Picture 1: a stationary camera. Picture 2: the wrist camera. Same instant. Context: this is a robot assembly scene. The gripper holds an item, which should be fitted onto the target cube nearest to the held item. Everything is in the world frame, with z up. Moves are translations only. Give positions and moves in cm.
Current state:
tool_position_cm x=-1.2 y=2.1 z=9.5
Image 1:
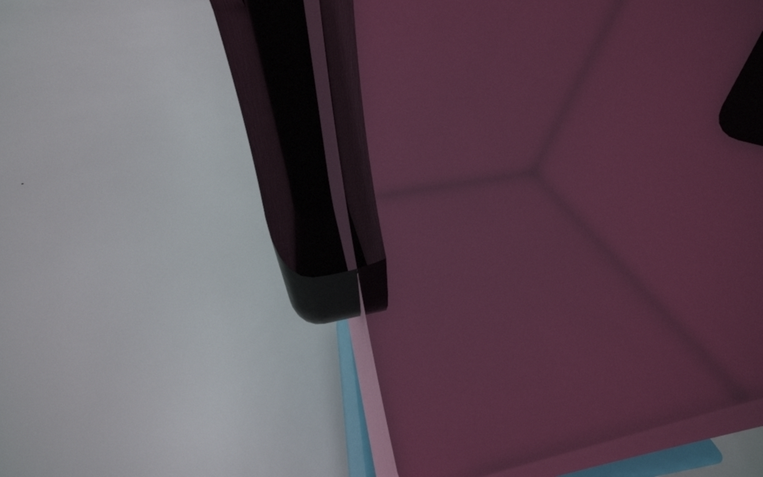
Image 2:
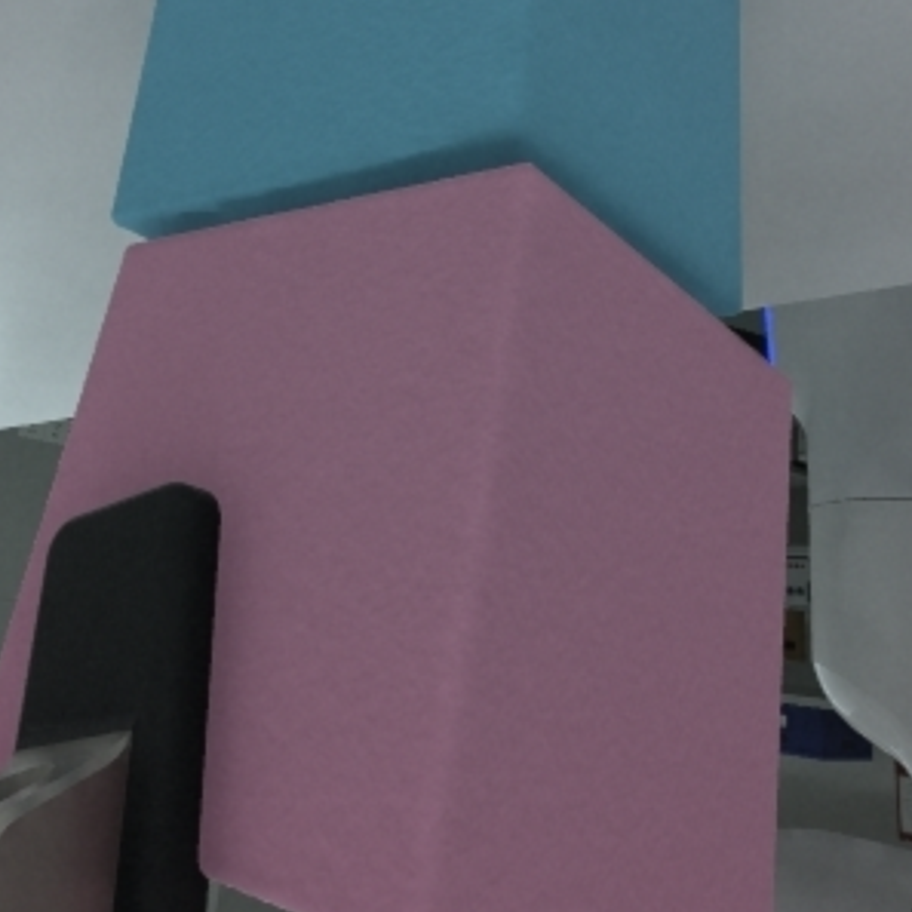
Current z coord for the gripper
9.5
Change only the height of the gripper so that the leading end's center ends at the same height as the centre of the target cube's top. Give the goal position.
x=-1.2 y=2.1 z=8.9
